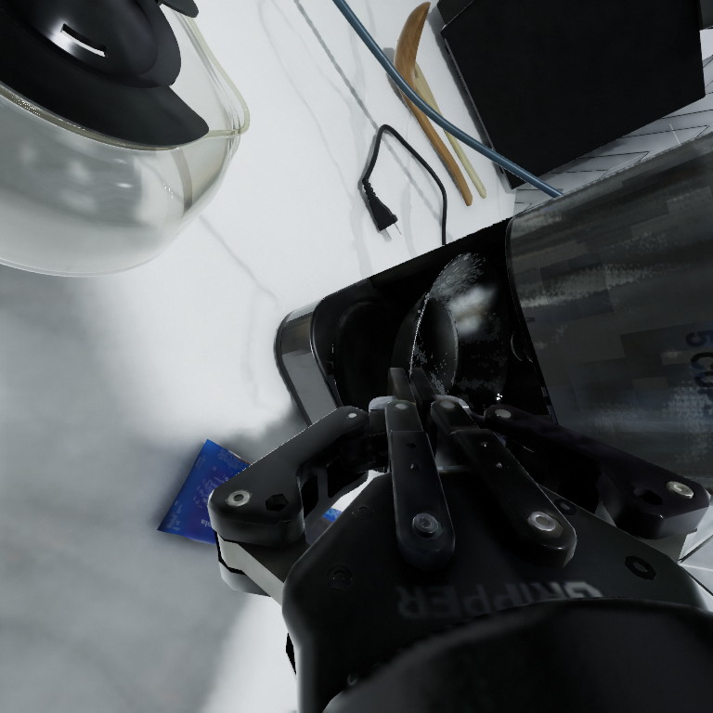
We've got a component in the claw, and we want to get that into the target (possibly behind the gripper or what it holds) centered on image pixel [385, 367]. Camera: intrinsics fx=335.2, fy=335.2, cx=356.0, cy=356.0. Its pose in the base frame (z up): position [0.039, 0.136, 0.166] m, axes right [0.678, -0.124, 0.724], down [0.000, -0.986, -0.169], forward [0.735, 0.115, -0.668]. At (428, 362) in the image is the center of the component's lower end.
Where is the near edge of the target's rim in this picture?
(333, 377)
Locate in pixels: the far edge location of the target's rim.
(423, 361)
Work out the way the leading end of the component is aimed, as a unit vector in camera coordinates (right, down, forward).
[-0.73, -0.10, 0.68]
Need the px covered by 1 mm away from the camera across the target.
0.8
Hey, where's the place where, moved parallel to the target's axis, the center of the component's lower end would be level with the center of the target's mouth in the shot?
(370, 373)
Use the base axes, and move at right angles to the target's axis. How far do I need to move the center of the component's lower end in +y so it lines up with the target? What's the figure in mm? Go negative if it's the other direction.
3.6
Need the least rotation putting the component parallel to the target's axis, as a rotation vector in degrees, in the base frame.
[-15, 0, 0]
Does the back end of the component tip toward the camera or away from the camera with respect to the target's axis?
toward
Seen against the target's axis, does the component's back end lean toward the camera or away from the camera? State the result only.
toward
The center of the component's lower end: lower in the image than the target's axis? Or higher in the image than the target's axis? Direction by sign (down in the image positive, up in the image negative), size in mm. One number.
1.9
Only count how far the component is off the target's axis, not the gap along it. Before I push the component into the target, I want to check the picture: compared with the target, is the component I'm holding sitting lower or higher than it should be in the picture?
lower
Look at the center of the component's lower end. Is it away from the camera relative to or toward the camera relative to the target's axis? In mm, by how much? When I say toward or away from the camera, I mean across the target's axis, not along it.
20.3 mm toward
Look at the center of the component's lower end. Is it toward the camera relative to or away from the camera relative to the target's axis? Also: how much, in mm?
20.3 mm toward
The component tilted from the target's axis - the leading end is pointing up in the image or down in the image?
up
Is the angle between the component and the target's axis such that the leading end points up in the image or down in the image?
up
